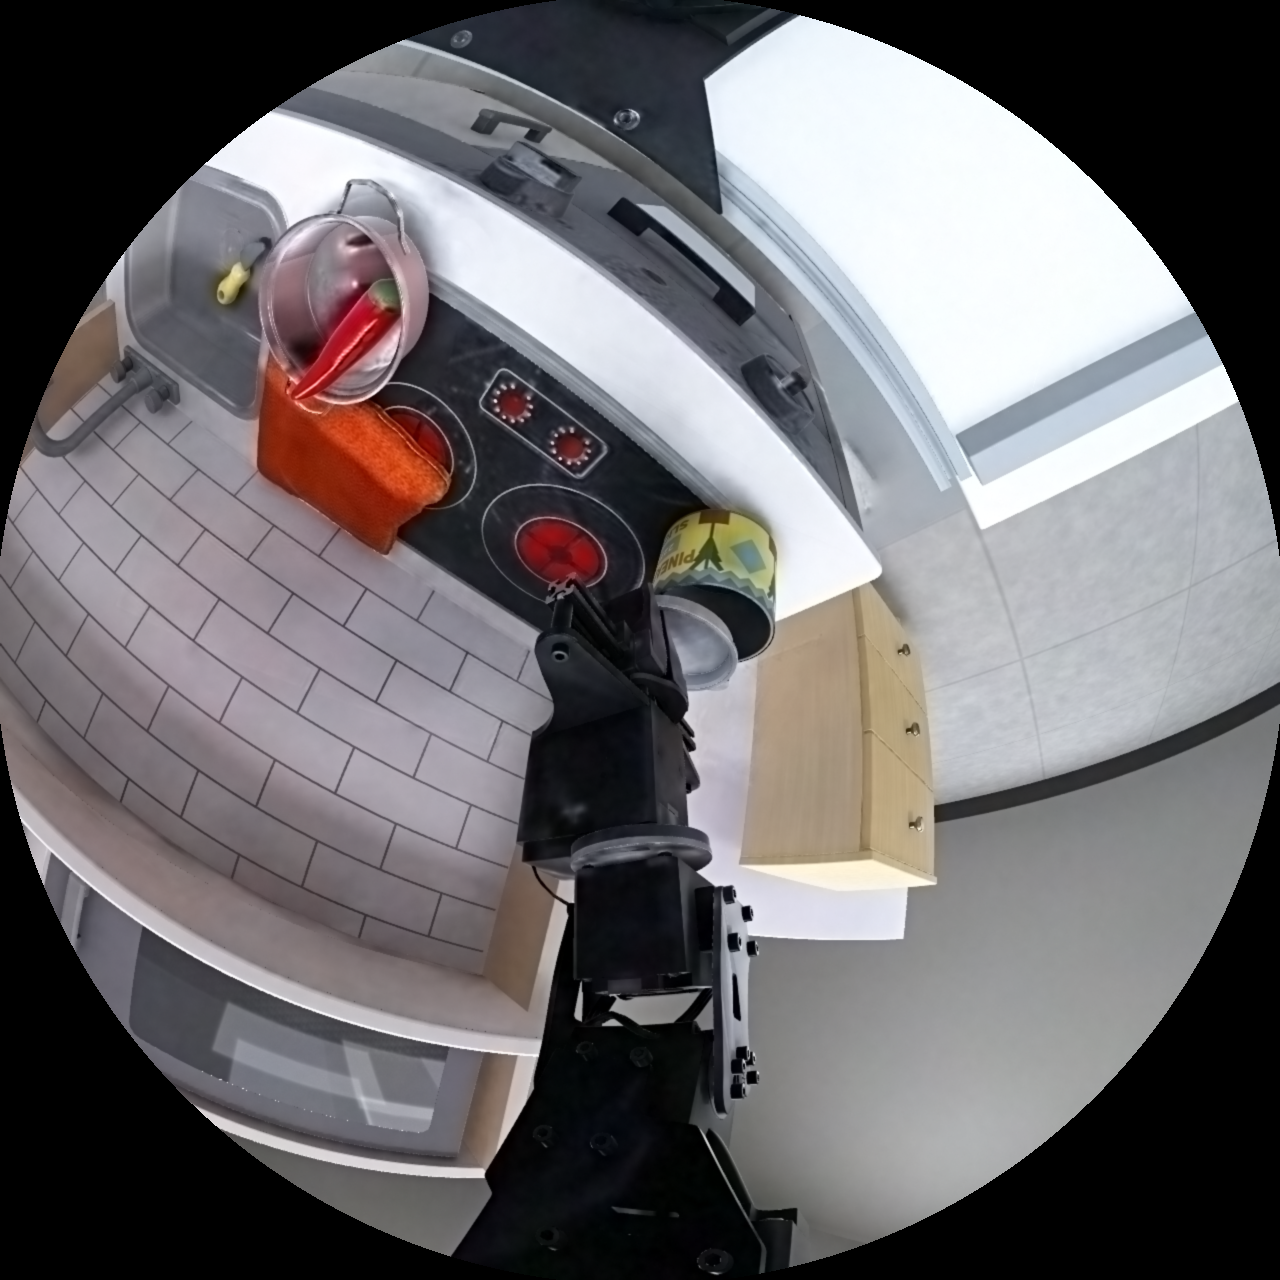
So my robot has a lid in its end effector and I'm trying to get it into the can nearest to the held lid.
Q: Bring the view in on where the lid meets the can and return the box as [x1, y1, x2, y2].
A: [520, 500, 800, 780]
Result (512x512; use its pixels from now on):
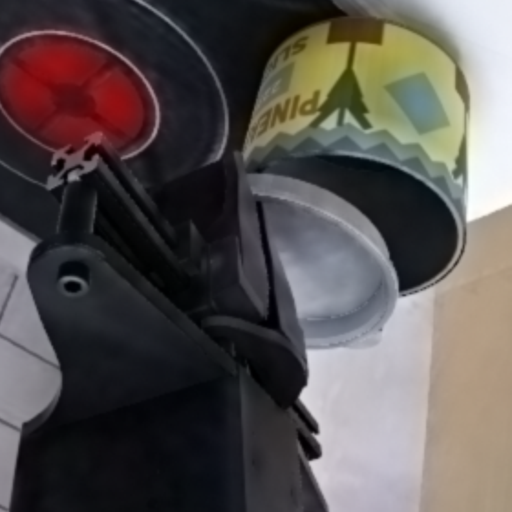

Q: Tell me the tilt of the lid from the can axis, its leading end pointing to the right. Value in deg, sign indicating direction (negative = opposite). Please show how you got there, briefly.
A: Leading end at [280, 251]
10 mm back along its center line: [271, 281]
If it were straight, that would be at [273, 282]
The difference has a component of 2.3 px to the left
At about 3.91 px/mm, that's 2.3 / 3.91 = 0.6 mm
Its tail end leans asin(0.6 / 10) = 3° that way, so its leading end points to the right
So: 3

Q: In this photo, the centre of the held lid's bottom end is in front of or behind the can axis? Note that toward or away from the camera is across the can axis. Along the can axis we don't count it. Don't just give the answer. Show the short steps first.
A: Leading end at [280, 251], can at [345, 233]
Gap along the axis ≈ 5.9 mm
Pushed straight in, it lands at [284, 233]
Its miss has a component of 11.7 px away from the viewer
Scale that way ≈ 2.29 px/mm
Offset = 11.7 / 2.29 = 5.1 mm
So: behind

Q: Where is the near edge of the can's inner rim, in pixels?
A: [362, 157]

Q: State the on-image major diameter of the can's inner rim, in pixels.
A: 225

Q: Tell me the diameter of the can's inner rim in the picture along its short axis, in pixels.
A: 138

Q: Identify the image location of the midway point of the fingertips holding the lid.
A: [210, 192]

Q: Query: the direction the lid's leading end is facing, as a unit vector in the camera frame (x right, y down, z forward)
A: [0.27, -0.77, 0.58]

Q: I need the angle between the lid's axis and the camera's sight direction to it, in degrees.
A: 53

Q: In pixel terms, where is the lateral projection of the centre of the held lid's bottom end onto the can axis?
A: [342, 251]

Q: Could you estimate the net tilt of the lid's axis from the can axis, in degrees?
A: 4

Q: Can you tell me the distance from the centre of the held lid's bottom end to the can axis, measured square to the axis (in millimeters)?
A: 16.5
